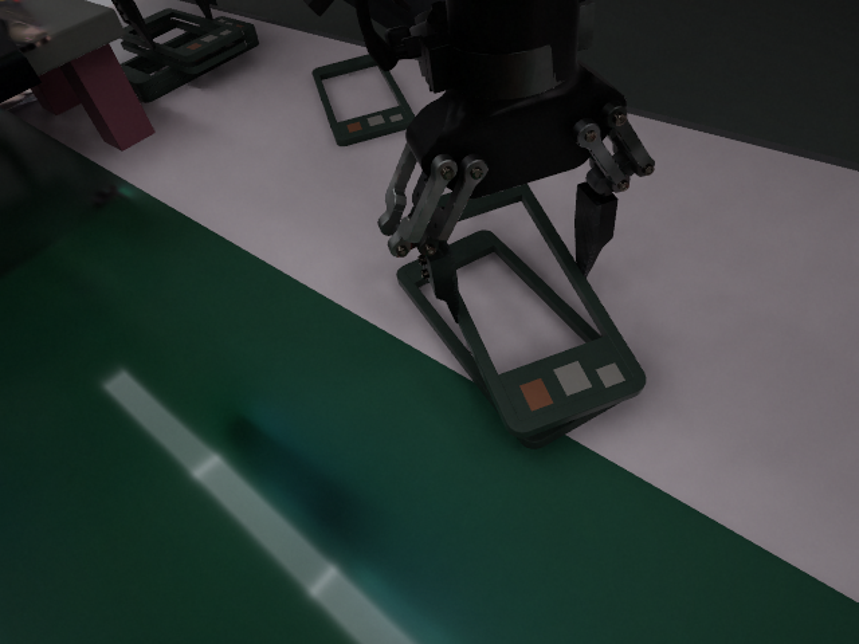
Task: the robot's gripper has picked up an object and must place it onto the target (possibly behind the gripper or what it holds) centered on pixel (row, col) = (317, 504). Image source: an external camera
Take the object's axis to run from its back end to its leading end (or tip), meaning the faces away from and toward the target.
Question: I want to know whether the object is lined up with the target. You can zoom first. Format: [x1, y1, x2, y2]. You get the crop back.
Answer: [310, 110, 760, 560]
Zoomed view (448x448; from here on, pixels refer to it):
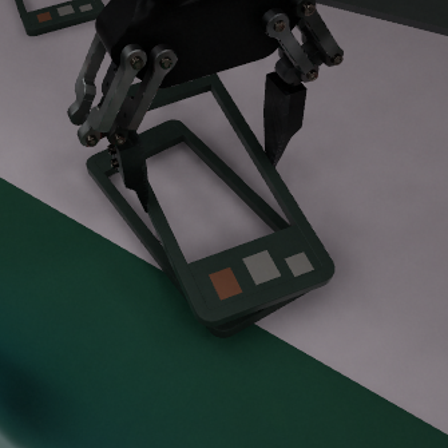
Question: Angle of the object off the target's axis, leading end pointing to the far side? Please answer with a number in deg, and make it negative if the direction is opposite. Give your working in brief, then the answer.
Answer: If it were straight, the object would be seen about 45° from end-on
It's seen about 34° from end-on
Its back end leans 45 - 34 = 11° to the near side, so its leading end points to the far side
Answer: 11
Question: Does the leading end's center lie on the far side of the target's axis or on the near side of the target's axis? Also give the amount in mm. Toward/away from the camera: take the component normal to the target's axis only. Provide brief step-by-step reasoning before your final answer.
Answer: Leading end at (205, 181), target at (194, 207)
Gap along the axis ≈ 25.5 mm
Pushed straight on, it lands at (206, 211)
Its miss has a component of 4.5 px to the near side
Scale that way ≈ 1.2 px/mm
Offset = 4.5 / 1.2 = 3.8 mm
Answer: 3.8 mm to the near side
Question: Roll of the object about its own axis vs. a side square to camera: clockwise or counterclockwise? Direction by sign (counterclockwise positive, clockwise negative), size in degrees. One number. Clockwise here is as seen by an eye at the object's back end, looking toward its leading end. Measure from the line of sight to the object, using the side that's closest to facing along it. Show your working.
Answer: Across its leading end, its midline runs from (142, 203) to (265, 160)
Square to the camera, that would run from (139, 176) to (272, 186)
So it's rolled about 28° counterclockwise
Answer: 28
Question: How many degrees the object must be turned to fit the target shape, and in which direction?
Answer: 10° counterclockwise
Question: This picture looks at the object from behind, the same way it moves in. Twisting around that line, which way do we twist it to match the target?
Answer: Counterclockwise.
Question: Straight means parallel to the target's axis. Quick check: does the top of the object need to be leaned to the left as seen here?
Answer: Yes.
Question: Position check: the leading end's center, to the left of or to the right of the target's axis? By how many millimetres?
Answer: 7.3 mm right
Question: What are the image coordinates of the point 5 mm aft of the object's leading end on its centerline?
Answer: (205, 176)
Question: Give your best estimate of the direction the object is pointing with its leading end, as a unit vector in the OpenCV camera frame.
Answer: [0.08, 0.52, 0.85]
